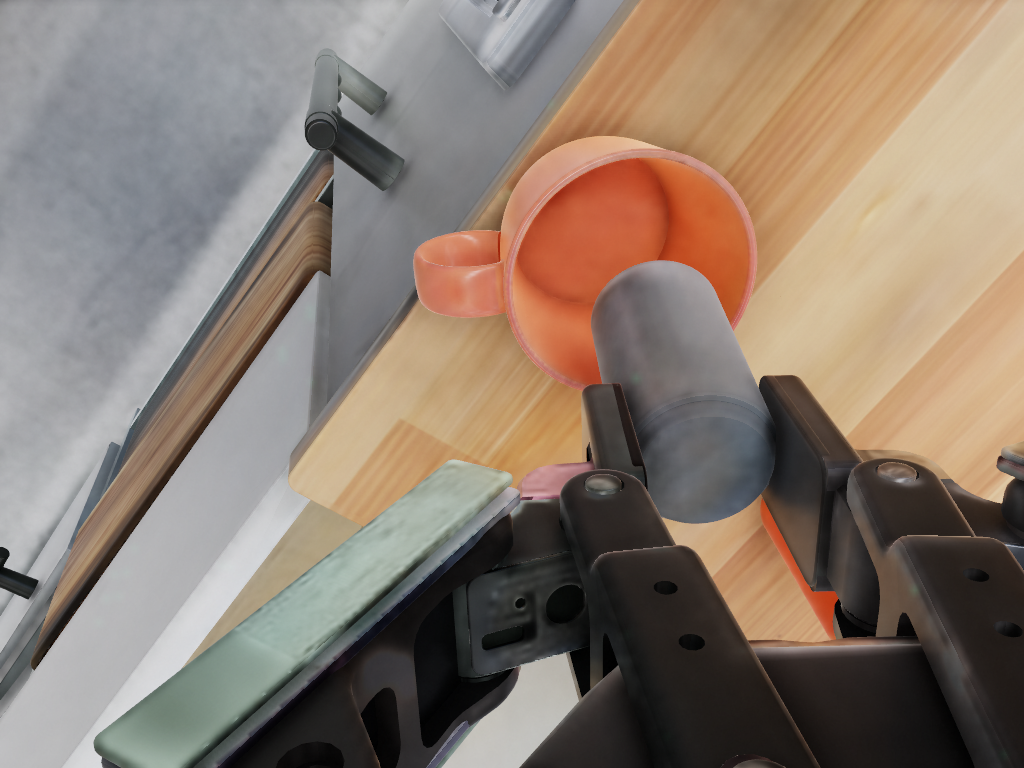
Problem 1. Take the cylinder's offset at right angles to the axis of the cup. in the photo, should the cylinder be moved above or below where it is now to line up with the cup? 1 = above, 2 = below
1

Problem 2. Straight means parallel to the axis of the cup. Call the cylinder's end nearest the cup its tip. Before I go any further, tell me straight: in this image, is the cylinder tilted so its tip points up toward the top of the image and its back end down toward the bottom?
Yes

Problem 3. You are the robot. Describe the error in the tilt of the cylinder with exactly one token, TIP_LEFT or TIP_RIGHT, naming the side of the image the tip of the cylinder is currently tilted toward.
TIP_RIGHT

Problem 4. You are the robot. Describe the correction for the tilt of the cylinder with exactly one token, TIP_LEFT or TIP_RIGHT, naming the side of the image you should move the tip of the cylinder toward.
TIP_LEFT

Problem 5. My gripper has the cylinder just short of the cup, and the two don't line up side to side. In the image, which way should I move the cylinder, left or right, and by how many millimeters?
Left, 3.0 mm
